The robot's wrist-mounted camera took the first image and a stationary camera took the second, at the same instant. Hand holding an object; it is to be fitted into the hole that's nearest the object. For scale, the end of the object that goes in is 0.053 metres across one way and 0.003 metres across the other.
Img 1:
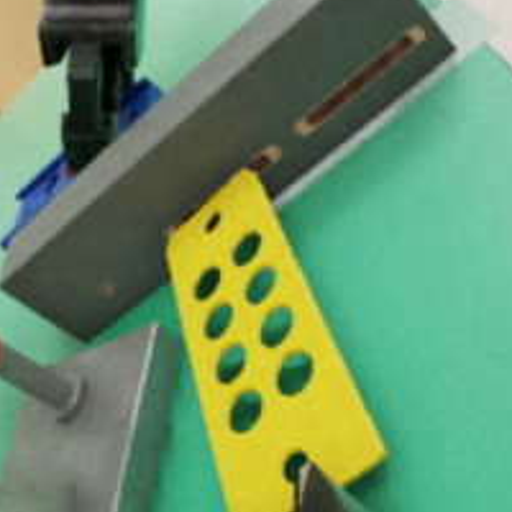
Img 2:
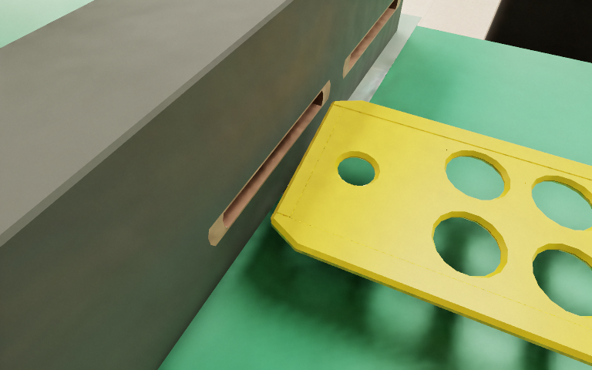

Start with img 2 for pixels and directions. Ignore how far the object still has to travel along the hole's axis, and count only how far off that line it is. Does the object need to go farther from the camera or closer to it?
Farther from the camera, by 6.9 mm.
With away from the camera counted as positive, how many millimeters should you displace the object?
6.9 mm
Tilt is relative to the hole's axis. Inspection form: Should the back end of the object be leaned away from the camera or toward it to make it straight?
The back end should be leaned 7° toward the camera.
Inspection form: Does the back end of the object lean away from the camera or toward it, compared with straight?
The back end leans 7° away from the camera.
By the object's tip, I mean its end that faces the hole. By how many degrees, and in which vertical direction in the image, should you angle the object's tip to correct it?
2° up
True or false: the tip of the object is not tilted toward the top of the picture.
True
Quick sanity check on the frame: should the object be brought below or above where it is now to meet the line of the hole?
Below
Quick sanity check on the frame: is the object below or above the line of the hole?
Above
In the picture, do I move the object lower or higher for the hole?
Move it lower in the picture.
